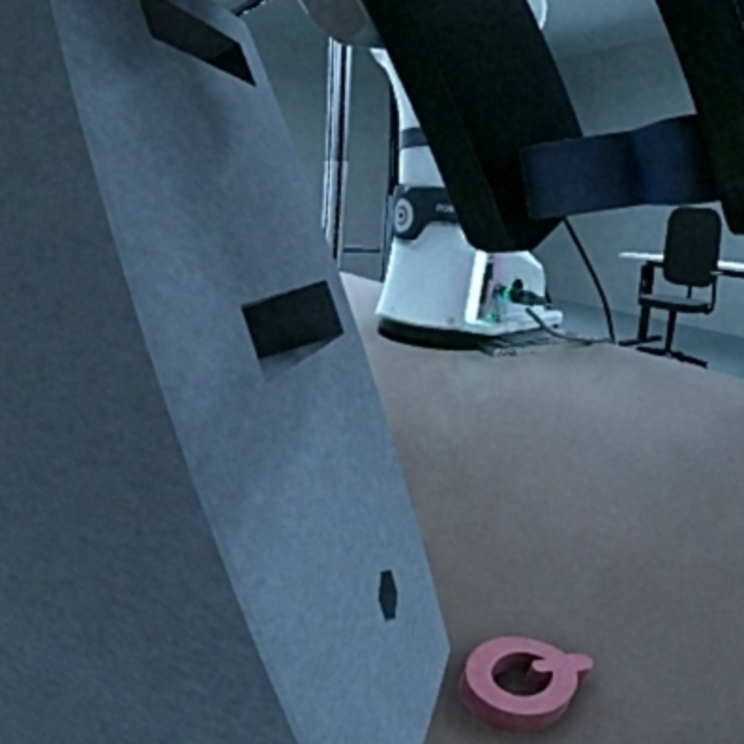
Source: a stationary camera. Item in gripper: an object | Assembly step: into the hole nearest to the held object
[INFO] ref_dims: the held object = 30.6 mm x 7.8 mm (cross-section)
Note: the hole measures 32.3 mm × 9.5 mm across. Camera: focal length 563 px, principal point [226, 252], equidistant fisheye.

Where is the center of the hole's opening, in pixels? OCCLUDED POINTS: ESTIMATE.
[302, 322]

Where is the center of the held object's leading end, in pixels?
[524, 184]

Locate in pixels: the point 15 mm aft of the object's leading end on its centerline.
[645, 166]

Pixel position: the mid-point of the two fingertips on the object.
[642, 199]

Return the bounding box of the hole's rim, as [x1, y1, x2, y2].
[239, 279, 344, 383]

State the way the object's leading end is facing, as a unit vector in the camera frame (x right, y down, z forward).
[-0.92, 0.13, 0.37]

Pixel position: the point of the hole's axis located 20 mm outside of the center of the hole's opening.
[437, 276]

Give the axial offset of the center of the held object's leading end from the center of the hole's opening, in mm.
34.2

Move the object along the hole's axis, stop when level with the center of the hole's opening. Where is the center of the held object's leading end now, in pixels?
[260, 282]

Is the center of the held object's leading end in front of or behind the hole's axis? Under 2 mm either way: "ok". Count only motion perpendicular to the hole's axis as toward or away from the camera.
In front

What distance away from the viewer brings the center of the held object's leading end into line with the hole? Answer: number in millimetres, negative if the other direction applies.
8.9

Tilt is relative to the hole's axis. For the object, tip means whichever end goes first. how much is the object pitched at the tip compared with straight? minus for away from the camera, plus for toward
+6°

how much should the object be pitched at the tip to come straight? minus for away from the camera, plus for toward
-6°

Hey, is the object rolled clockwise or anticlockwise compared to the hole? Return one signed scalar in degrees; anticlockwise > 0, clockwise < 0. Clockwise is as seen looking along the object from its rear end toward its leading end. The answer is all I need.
4

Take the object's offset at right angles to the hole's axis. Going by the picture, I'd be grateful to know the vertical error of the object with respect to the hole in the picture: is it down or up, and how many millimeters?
Up, 6.7 mm

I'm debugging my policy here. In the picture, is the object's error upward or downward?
Upward

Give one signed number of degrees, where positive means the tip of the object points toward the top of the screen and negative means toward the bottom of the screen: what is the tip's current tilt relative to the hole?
12

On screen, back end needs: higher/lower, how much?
Higher, 12°
